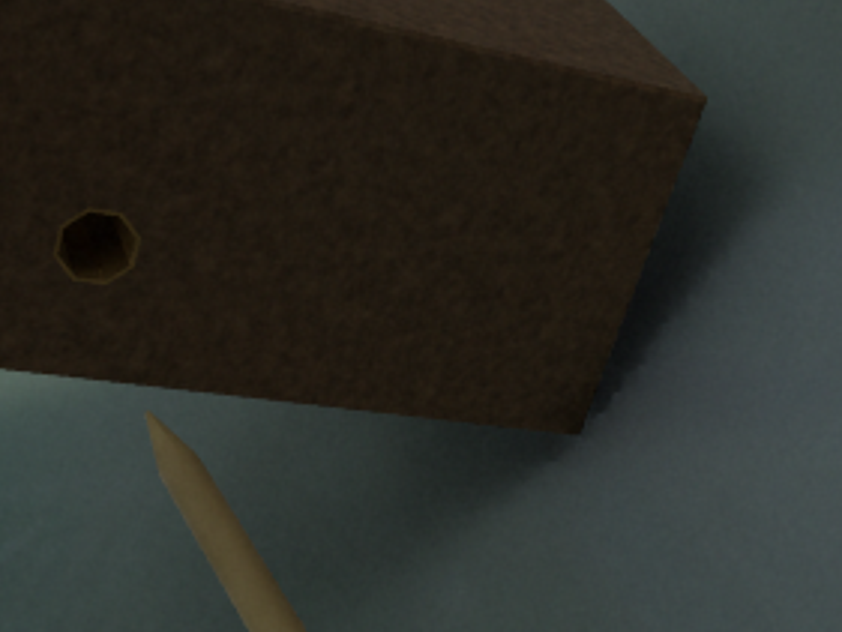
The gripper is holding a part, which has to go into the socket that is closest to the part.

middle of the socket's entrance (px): (97, 246)
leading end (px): (148, 413)
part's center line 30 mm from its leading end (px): (238, 564)
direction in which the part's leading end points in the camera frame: [-0.46, -0.50, 0.73]
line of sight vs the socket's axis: 27.6°
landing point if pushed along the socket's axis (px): (99, 275)
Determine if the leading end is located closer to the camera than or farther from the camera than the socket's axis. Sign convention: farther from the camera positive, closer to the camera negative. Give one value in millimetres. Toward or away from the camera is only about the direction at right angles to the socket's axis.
4
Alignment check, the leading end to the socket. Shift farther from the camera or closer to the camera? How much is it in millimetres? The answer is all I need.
closer, 4 mm
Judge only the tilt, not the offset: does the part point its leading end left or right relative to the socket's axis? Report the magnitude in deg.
left, 5.8°
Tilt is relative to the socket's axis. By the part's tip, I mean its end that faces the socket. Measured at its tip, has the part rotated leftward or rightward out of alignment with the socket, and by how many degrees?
Leftward, 5.8°
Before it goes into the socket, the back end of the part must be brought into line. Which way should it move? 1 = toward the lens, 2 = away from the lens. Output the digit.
2
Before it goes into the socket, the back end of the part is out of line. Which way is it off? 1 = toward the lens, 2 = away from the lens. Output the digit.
1
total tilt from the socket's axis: 6.1°
